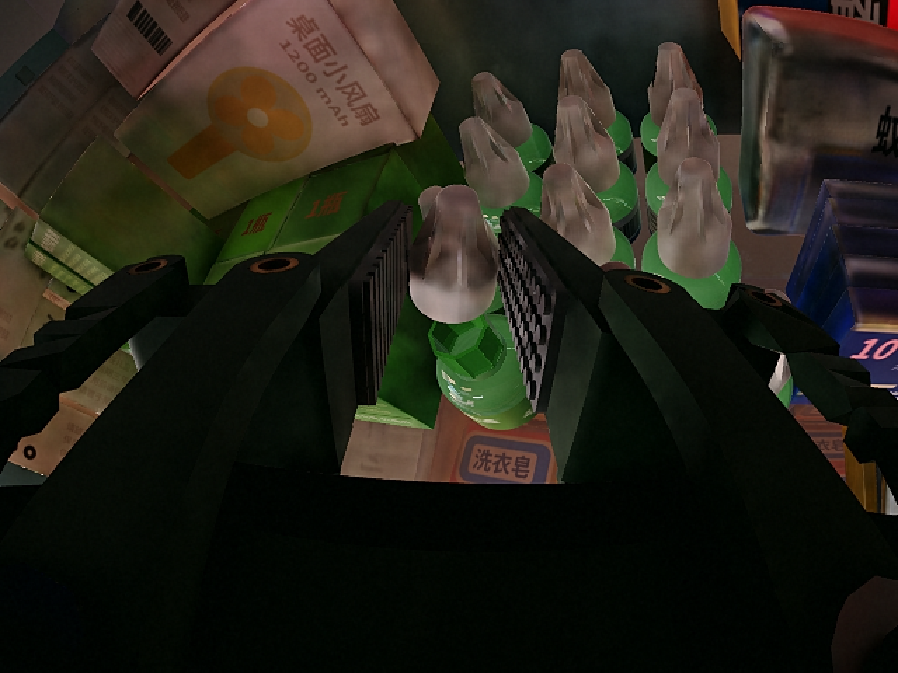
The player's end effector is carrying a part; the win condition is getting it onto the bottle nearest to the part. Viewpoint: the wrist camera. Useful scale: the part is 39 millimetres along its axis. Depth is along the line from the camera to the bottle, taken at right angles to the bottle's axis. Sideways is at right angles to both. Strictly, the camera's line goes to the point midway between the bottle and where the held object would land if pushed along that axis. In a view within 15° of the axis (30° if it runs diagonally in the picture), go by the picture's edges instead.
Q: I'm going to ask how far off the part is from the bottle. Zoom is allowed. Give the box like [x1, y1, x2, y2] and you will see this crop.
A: [330, 180, 560, 410]
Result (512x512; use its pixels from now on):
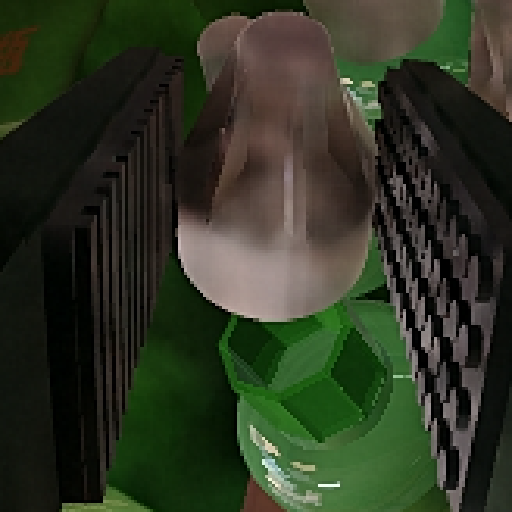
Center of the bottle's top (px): (283, 335)
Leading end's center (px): (273, 239)
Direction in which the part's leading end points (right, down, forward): [-0.03, 0.46, 0.89]
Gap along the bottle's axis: 11.1 mm
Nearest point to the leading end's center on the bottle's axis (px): (250, 298)
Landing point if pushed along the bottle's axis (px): (303, 278)

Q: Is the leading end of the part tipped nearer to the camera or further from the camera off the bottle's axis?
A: Further

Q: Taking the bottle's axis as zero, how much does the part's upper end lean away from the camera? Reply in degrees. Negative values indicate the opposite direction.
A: -16

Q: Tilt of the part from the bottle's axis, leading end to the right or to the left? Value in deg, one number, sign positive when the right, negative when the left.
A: -21

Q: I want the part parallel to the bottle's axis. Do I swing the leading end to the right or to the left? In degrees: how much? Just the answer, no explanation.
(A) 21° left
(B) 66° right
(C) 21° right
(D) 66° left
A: C

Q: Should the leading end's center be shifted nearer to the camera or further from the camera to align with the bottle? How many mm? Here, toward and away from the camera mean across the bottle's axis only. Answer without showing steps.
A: Nearer, 5.9 mm

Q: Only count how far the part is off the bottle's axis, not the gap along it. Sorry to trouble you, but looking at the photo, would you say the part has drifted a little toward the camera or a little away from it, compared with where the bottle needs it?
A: away
